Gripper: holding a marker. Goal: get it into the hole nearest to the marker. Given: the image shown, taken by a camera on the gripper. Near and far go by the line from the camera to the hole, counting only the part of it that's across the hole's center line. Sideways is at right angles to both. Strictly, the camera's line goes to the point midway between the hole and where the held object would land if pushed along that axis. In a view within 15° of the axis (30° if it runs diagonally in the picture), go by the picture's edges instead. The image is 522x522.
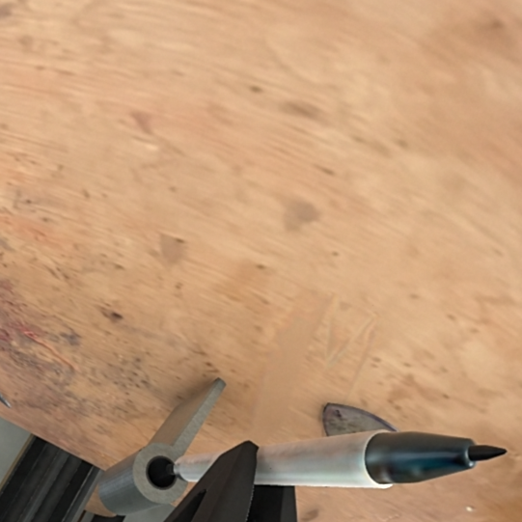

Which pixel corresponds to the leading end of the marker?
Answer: (170, 469)
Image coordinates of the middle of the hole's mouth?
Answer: (161, 472)
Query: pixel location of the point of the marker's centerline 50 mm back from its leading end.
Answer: (216, 467)
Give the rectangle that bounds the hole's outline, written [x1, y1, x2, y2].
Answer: [147, 457, 175, 488]
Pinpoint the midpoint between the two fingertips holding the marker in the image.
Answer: (257, 459)
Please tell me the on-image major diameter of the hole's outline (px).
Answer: 31 px
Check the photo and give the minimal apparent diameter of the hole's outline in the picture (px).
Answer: 27 px
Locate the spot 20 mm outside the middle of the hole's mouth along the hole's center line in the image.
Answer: (184, 462)
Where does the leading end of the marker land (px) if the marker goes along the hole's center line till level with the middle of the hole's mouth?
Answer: (167, 470)
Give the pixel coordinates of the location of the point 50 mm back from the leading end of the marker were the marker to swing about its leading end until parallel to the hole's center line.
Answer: (238, 438)
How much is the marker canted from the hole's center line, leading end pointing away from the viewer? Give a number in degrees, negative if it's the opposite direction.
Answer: 12
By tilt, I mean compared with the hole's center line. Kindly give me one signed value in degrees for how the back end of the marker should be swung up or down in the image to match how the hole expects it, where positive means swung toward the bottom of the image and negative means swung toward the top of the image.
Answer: -6°
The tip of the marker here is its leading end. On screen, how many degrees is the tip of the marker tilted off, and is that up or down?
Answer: 6°, up
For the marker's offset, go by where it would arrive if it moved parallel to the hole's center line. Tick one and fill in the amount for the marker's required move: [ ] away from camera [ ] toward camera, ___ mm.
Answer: Toward camera, 3 mm
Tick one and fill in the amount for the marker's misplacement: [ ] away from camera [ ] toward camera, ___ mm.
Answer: Away from camera, 3 mm
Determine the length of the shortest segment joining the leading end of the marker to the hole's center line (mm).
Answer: 3 mm
